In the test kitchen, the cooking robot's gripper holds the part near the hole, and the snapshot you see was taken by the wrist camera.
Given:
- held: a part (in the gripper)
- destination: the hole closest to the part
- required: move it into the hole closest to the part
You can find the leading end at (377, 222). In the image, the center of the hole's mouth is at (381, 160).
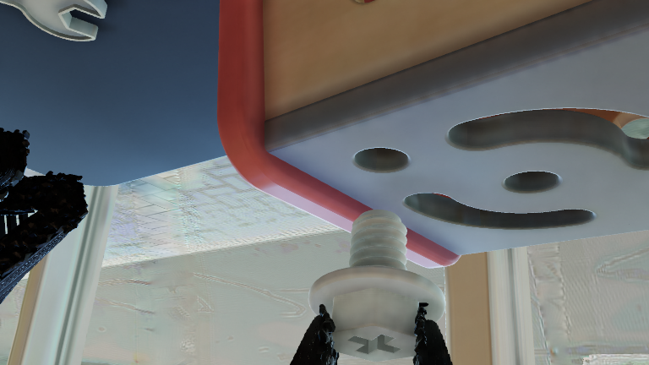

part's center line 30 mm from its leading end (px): (373, 324)
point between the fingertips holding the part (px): (375, 323)
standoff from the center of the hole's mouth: 19 mm
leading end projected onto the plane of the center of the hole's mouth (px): (379, 160)
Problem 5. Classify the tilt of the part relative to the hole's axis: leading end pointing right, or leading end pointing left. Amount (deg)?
right, 0.8 degrees
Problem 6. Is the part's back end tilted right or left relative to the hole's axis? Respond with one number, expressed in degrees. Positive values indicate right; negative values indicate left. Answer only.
-0.8
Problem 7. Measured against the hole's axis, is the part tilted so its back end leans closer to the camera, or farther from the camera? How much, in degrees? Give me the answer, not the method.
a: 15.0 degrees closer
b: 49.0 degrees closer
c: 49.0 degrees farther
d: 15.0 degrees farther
a
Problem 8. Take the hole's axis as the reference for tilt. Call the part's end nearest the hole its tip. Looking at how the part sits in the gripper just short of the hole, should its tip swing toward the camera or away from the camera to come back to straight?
Its tip should swing 15.0° toward the camera.
